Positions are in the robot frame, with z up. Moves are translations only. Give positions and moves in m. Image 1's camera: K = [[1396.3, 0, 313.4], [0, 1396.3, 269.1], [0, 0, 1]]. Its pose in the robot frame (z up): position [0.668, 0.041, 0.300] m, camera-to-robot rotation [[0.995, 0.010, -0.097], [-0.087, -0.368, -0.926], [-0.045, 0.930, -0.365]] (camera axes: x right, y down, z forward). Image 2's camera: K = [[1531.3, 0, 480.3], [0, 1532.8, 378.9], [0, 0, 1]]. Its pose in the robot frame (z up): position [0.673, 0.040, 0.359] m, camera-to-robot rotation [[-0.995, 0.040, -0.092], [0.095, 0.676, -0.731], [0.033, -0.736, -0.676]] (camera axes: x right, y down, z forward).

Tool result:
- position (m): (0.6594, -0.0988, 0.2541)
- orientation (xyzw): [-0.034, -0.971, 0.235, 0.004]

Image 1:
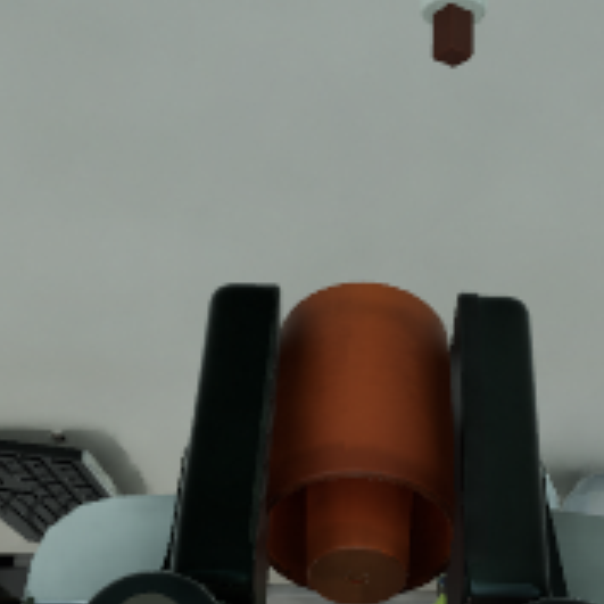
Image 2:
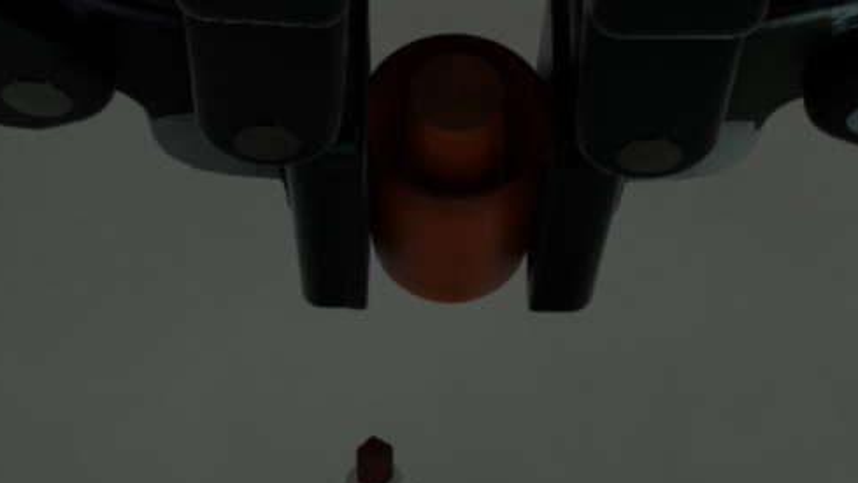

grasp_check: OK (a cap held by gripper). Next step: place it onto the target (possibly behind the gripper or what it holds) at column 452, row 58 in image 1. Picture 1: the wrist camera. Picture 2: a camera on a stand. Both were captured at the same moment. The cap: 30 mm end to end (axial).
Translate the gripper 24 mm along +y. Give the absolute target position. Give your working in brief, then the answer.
Now at (0.6594, -0.0988, 0.2541)
Move by (0.0000, 0.0240, 0.0000)
x: 0.6594 + 0.0000 = 0.6594
y: -0.0988 + 0.0240 = -0.0748
z: 0.2541 + 0.0000 = 0.2541
Answer: (0.6594, -0.0748, 0.2541)
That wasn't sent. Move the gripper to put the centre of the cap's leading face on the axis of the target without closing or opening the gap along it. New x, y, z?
(0.6686, -0.0992, 0.2541)
